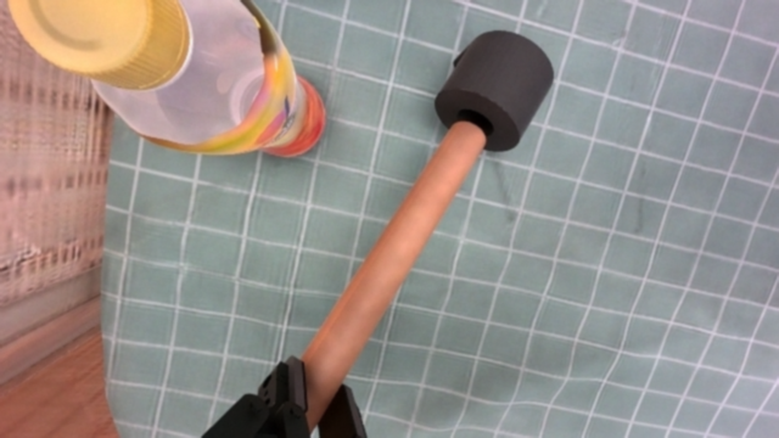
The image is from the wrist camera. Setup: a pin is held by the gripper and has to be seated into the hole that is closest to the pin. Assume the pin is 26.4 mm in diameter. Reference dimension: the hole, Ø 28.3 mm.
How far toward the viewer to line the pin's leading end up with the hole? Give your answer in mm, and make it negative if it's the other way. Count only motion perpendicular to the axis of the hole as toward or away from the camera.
0
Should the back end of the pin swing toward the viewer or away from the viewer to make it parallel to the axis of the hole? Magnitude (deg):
8 deg away
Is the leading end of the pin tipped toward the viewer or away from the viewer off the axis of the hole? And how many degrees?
8 deg away
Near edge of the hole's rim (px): (480, 113)
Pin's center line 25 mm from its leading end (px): (453, 160)
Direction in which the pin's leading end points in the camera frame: [0.52, -0.80, 0.30]
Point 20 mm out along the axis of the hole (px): (460, 146)
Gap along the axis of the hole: 8 mm
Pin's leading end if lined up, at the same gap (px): (469, 132)
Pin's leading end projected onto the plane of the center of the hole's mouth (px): (475, 123)
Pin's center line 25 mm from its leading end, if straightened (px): (452, 162)
